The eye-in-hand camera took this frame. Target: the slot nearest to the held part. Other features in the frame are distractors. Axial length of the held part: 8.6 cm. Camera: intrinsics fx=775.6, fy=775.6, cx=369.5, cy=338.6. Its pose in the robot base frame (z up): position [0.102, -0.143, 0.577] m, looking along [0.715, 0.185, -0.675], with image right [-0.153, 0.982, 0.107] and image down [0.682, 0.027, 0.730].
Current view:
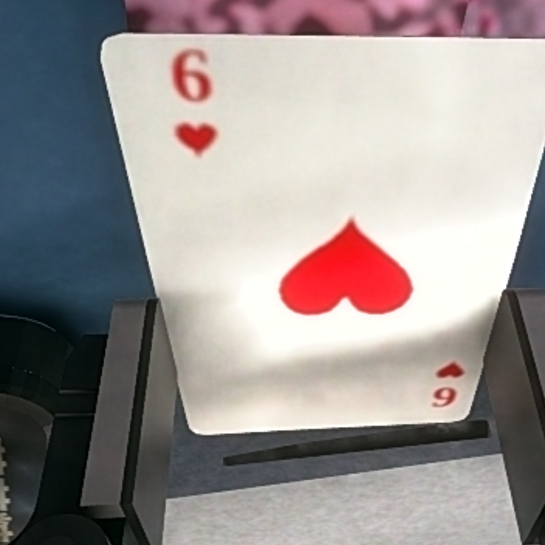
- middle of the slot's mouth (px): (355, 442)
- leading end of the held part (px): (331, 427)
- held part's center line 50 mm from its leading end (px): (334, 254)
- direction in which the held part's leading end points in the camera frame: [-0.05, 0.63, 0.78]
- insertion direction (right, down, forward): [0.11, 0.67, 0.74]
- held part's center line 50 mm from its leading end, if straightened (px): (284, 243)
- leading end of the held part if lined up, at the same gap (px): (346, 400)
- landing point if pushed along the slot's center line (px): (341, 469)
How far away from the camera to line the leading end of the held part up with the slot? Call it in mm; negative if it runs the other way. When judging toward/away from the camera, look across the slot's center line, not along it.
6
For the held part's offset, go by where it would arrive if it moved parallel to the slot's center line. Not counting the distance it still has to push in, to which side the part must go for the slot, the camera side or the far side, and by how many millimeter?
To the far side, 6 mm.
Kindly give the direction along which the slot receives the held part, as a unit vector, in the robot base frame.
[0.97, 0.26, 0.00]
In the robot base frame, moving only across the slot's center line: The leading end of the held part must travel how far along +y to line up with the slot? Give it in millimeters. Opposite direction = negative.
4
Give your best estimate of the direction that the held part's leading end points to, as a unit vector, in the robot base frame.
[0.99, 0.11, -0.07]
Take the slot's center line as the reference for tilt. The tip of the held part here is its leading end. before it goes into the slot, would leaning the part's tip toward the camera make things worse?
no
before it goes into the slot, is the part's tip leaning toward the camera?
no
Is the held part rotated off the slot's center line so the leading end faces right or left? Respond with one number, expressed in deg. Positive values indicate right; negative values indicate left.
-8
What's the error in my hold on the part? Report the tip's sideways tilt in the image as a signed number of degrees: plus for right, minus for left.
-8°
